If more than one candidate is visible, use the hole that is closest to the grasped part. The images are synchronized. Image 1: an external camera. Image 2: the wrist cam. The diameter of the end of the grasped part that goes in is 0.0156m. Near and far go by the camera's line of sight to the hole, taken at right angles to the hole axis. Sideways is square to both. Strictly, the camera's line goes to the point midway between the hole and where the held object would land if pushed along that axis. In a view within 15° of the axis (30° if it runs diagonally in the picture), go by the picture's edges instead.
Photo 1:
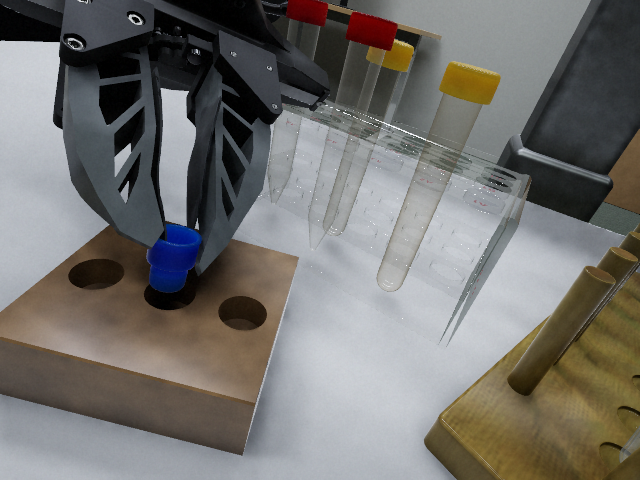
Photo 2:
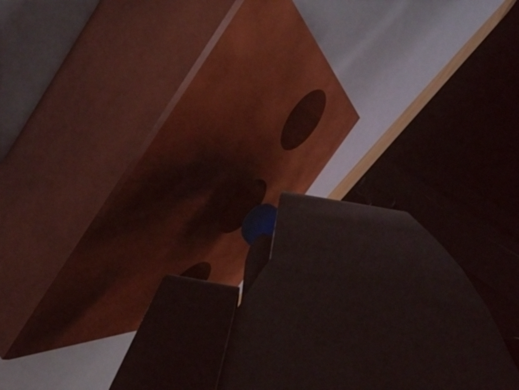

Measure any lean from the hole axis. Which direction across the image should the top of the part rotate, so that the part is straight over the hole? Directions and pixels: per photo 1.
Left
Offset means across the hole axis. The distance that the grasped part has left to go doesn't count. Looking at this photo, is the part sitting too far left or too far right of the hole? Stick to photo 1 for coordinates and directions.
It's sitting too far left.
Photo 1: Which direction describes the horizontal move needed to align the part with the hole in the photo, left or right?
Right
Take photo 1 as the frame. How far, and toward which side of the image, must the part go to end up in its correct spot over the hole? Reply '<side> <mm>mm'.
right 1mm
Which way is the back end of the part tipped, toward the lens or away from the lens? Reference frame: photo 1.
Away from the lens
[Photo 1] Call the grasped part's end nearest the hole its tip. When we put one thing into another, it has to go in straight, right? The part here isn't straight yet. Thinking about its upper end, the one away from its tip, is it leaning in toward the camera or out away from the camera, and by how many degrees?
Out away from the camera, 9 degrees.
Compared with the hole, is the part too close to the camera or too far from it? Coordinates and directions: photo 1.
Too close
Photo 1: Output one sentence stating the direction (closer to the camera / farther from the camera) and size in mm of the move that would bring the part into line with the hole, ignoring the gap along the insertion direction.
Move it 1 mm farther from the camera.
